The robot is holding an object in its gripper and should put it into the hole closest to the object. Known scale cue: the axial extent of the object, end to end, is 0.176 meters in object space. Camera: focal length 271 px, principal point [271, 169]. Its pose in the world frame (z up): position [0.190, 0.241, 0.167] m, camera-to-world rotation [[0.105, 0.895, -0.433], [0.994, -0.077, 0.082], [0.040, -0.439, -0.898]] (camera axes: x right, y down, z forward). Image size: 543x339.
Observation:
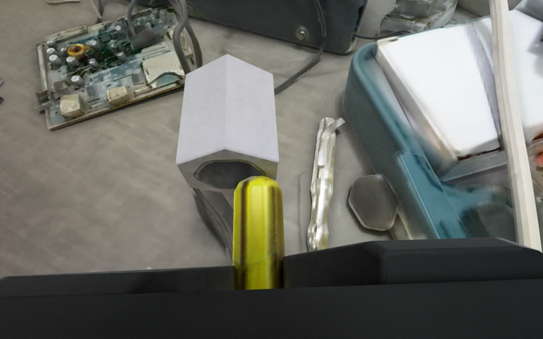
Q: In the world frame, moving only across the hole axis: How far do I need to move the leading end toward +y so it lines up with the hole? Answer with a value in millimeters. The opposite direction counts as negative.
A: -10.9
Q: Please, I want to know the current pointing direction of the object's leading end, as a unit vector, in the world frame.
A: [-0.97, 0.06, 0.23]
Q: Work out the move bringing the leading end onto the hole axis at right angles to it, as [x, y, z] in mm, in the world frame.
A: [-0.6, -10.9, 0.2]
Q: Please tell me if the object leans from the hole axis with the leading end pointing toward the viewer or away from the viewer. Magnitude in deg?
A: toward, 13°
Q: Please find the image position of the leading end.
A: [257, 177]
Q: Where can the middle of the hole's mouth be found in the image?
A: [230, 175]
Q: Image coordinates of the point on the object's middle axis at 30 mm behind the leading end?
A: [259, 254]
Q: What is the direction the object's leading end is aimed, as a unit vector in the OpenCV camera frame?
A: [-0.04, -0.97, 0.22]
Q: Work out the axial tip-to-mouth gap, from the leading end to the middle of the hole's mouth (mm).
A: 1.1 mm
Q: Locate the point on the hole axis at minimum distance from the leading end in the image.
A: [230, 178]
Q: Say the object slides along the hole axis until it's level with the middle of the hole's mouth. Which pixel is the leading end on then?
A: [257, 175]
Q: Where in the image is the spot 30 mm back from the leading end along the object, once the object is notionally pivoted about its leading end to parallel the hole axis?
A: [259, 253]
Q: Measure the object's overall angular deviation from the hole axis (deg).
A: 13°
